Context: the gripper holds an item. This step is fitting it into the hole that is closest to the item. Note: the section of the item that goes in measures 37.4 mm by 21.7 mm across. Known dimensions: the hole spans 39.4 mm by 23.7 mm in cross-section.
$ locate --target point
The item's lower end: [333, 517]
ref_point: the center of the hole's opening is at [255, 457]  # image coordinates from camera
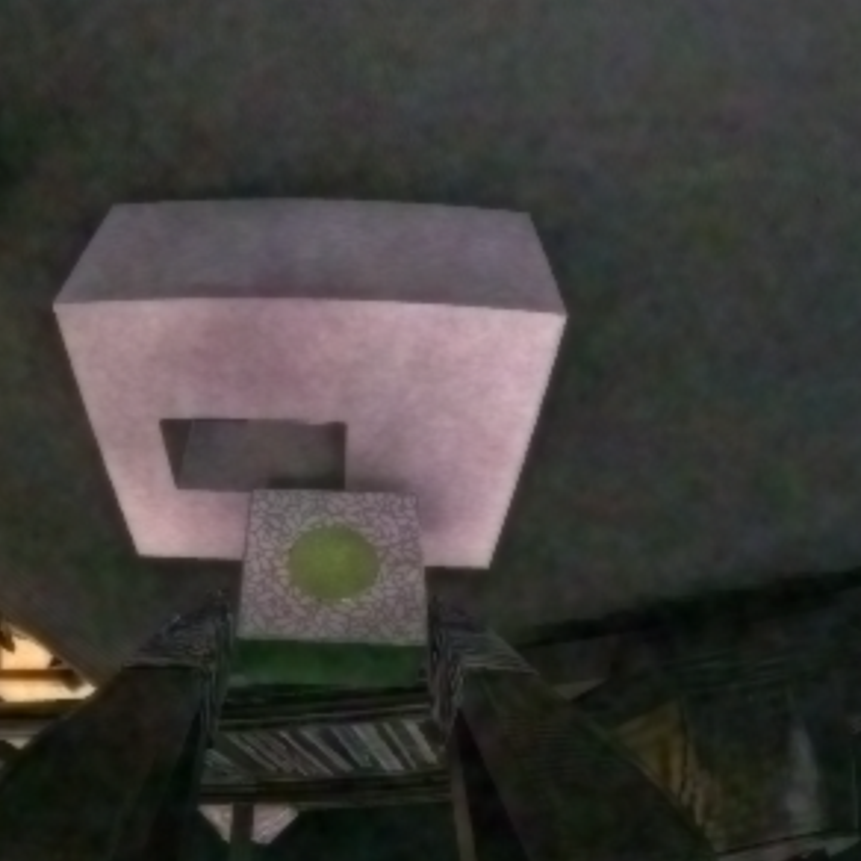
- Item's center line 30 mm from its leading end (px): [330, 631]
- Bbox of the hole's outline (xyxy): [157, 417, 347, 495]
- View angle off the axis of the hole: 48°
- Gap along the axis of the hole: 2.7 mm
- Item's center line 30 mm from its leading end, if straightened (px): [327, 631]
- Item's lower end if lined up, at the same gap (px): [253, 467]
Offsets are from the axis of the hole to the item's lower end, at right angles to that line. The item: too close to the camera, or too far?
Too far
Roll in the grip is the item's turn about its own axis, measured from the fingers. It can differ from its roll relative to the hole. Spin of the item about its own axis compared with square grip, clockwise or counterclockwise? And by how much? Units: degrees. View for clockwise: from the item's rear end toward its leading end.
Counterclockwise, 2°
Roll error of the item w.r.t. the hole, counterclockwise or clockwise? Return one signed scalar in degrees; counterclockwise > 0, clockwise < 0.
-1
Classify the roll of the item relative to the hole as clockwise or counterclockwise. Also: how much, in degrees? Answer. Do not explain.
Clockwise, 1°
